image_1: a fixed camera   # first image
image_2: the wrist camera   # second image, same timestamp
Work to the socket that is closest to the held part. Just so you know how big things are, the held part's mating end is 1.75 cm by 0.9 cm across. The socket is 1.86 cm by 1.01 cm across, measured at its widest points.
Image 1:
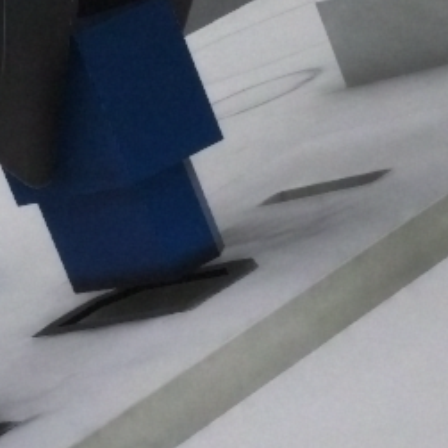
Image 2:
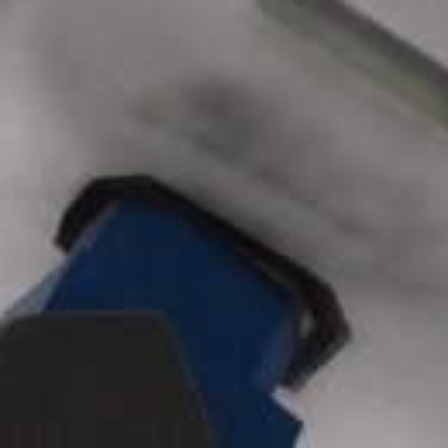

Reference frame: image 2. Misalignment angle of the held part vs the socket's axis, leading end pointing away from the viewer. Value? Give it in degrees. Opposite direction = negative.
1
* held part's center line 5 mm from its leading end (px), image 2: [179, 318]
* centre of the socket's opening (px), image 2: [205, 275]
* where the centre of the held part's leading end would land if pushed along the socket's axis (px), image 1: [164, 286]
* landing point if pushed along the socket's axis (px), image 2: [212, 255]
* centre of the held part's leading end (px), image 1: [157, 269]
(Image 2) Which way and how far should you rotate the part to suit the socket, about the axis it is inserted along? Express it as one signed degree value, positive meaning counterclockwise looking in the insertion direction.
+10°
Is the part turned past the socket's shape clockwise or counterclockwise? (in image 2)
clockwise
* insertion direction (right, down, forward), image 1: [0.36, 0.90, 0.25]
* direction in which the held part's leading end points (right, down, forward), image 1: [0.36, 0.90, 0.23]
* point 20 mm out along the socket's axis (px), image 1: [73, 104]
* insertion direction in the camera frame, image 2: [0.36, -0.71, 0.61]
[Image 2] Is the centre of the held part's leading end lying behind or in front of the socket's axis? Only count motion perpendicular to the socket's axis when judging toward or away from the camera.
in front
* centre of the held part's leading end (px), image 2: [204, 272]
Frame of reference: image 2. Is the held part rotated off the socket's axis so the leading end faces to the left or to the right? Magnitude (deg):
right, 1°
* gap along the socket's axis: 2 mm
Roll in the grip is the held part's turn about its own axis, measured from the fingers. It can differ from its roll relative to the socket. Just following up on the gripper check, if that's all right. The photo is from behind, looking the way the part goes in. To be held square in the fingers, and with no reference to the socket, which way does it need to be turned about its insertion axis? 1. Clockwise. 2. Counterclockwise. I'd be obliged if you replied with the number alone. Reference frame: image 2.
2
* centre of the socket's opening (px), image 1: [151, 295]
